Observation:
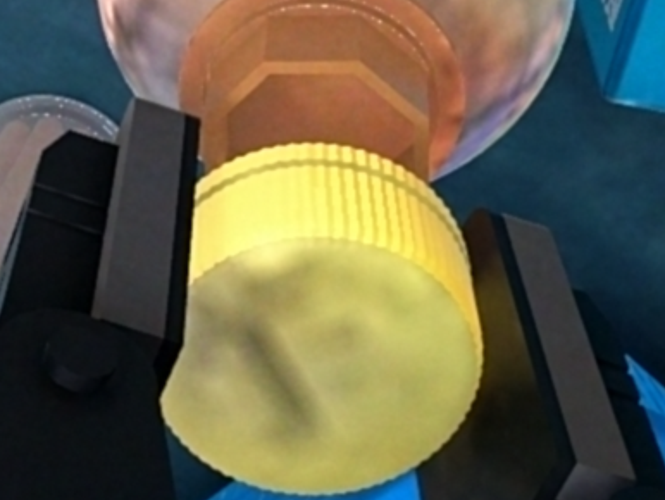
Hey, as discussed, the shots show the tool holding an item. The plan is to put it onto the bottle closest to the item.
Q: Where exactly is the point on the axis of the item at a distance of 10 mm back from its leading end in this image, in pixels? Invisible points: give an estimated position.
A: (313, 345)

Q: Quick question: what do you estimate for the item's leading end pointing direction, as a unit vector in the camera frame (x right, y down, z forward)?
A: [0.03, -0.41, 0.91]

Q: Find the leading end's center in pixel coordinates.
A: (308, 278)

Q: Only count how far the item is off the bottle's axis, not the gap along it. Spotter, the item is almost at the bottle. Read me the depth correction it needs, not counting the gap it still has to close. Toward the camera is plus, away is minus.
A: +3.6 mm

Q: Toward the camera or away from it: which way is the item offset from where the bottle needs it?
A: Away

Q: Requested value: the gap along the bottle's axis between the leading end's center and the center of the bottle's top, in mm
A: 15.1

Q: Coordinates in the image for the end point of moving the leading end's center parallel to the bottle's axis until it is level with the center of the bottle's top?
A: (313, 189)

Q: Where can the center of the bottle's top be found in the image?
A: (315, 160)

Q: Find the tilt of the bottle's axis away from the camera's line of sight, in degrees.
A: 33

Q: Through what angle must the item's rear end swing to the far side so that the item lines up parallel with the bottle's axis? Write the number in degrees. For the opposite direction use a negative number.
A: 1

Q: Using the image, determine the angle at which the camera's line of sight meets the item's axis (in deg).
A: 36

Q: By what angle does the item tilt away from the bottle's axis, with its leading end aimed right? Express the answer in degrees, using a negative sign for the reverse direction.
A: -5

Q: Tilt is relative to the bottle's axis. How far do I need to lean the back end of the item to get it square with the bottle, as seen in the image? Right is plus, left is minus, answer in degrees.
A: -5°
